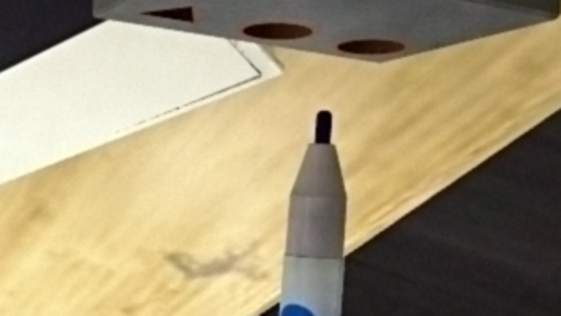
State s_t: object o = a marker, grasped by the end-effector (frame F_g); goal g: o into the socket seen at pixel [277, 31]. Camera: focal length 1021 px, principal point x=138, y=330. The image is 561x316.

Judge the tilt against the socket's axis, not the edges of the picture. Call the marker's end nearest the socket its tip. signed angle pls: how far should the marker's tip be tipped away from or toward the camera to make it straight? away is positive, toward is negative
+6°
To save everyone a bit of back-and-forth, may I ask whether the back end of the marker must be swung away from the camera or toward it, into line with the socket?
Toward
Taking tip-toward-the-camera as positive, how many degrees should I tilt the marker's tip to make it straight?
-6 degrees
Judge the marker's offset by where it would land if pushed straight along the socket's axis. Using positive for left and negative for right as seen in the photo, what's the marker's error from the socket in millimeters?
-8 mm
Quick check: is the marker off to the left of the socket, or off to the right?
It's off to the right.
